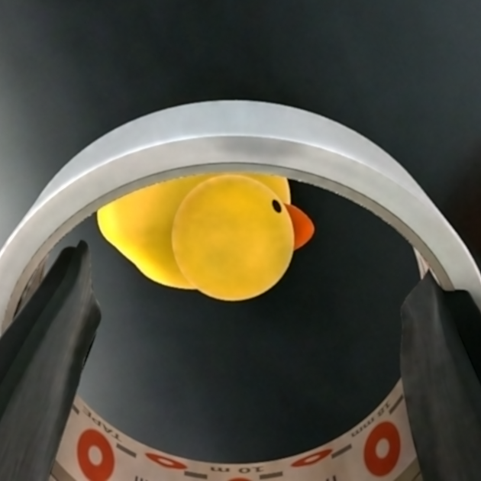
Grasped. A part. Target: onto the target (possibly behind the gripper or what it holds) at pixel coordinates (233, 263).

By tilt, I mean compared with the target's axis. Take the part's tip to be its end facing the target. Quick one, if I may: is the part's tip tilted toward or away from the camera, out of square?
Toward

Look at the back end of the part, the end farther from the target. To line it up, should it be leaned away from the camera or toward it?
Toward it

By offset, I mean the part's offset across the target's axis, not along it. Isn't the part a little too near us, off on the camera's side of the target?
No
